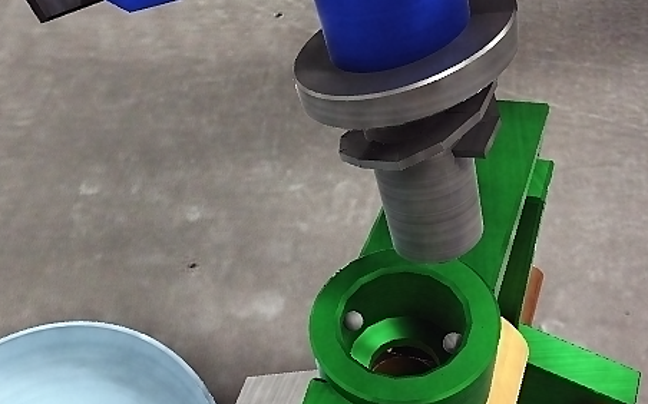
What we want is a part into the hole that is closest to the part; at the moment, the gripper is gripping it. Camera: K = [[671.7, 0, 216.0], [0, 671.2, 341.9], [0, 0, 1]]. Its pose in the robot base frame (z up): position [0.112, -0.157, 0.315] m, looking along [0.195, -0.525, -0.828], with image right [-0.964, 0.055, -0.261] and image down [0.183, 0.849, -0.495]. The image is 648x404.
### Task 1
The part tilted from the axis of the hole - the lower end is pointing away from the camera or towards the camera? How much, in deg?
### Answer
Towards, 11 degrees
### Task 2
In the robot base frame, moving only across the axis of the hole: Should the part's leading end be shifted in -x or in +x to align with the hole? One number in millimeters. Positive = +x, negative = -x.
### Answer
5.8
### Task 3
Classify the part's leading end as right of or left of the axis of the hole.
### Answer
Right
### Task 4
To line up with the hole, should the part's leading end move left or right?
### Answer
Left
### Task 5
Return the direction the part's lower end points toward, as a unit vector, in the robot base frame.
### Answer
[-0.11, 0.22, -0.97]
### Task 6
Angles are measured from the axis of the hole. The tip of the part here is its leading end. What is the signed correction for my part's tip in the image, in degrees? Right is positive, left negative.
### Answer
-8°
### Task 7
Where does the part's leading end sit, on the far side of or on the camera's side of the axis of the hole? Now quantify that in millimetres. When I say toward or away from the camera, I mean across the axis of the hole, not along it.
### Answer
Far side, 2.1 mm
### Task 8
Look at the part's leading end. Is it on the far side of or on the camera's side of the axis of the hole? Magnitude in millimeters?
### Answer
Far side, 2.1 mm
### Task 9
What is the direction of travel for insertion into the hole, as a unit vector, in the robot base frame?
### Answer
[0.00, 0.00, -1.00]
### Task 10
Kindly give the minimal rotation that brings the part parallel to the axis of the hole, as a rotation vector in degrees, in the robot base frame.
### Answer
[-13, -6, 0]
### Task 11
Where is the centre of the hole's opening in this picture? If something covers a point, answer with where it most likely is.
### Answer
x=401, y=319
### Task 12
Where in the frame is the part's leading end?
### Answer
x=438, y=241
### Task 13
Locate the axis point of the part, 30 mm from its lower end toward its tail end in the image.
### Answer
x=397, y=37
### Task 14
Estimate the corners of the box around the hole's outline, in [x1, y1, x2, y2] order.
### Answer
[338, 268, 468, 375]
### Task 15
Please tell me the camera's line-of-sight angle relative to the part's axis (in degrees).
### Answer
49 degrees
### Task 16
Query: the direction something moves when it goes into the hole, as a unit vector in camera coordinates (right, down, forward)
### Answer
[0.26, 0.50, 0.83]
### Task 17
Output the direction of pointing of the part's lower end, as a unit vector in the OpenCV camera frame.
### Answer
[0.37, 0.65, 0.67]
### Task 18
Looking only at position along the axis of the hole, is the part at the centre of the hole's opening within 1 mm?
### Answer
No
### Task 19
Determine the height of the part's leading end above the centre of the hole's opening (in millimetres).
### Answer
17.0 mm
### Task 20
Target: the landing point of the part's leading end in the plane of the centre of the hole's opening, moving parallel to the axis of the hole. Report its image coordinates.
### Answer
x=437, y=307
